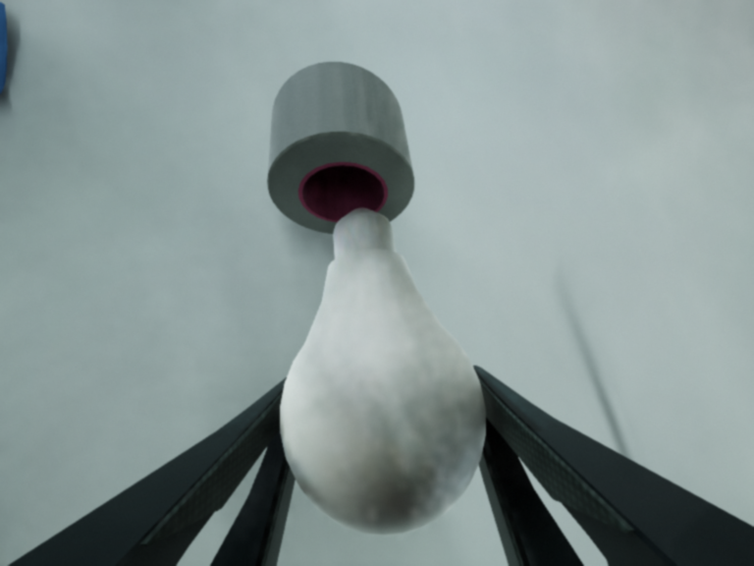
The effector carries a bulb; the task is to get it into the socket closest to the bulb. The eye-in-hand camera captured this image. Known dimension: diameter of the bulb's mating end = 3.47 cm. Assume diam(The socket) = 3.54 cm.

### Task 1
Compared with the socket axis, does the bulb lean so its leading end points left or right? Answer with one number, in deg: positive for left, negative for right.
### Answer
1.2
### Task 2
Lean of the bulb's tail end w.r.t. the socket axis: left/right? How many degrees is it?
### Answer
1.2 deg right
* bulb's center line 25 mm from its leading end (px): (366, 265)
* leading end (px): (361, 214)
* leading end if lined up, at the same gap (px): (345, 210)
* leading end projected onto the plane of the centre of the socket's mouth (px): (359, 201)
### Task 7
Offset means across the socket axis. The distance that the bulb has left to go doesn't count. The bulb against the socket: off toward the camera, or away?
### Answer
away
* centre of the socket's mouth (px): (344, 197)
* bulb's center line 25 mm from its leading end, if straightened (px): (365, 265)
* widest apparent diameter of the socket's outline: 82 px
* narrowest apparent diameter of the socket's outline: 55 px
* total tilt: 1.2 deg
